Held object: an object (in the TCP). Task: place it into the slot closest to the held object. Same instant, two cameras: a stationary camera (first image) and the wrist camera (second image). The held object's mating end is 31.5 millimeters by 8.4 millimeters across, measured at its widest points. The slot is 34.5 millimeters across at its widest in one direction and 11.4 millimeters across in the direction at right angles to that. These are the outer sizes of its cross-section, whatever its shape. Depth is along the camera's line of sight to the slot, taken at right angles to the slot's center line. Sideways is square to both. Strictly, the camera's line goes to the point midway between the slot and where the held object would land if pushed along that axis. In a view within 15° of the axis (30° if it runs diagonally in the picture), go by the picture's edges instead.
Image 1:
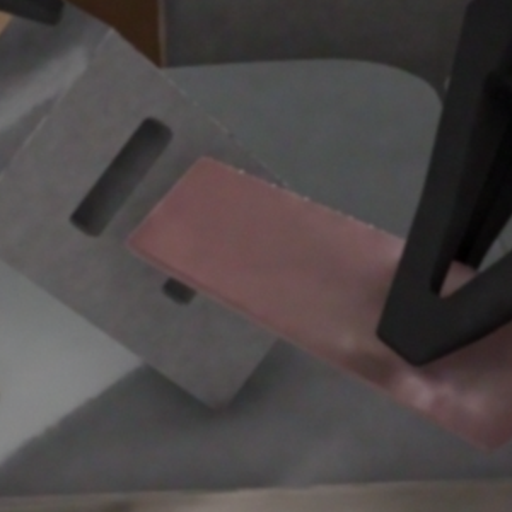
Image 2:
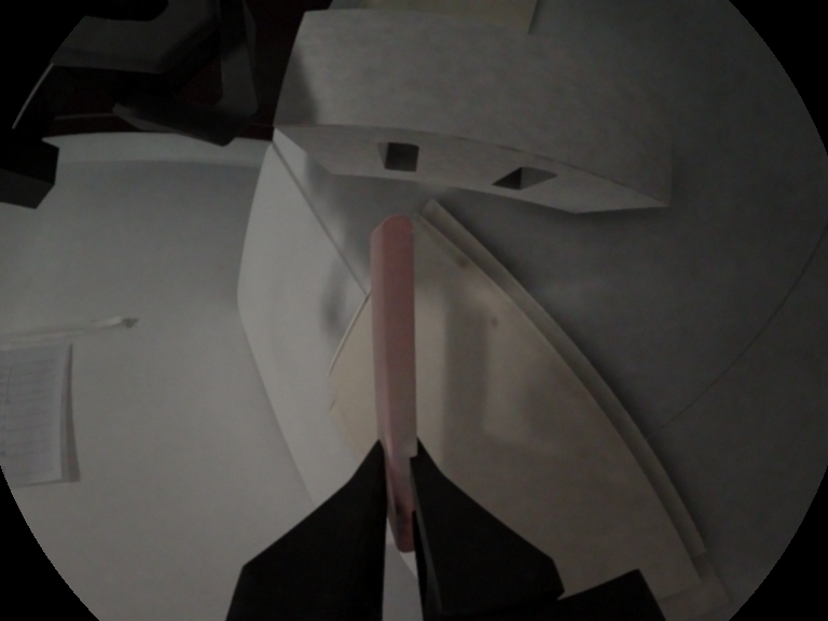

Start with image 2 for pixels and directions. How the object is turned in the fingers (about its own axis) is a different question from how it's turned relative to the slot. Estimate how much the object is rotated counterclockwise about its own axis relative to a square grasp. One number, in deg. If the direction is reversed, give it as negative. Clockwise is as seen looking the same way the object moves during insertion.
-11.8
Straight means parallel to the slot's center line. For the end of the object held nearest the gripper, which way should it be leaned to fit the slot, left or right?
left
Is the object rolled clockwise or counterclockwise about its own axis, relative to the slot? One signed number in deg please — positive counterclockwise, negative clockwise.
-12.6
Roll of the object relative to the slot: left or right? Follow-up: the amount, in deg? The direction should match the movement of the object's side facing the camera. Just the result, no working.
right, 12.6°
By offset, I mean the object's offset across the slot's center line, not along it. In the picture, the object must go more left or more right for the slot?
More right
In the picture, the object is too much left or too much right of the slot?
Too much left
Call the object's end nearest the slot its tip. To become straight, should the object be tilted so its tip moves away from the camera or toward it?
It should be tilted so its tip moves toward the camera.
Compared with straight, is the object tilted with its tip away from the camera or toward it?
It's tilted with its tip away from the camera.
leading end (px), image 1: (164, 203)
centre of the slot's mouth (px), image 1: (122, 176)
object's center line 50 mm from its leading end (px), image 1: (315, 276)
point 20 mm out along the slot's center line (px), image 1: (165, 206)
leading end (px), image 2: (388, 221)
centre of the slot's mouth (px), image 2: (399, 159)
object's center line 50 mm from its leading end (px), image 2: (391, 381)
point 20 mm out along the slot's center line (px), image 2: (390, 221)
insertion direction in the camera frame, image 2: [0.13, -0.97, -0.23]
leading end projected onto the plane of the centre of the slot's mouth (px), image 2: (396, 158)
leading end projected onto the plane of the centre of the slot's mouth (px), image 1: (121, 173)
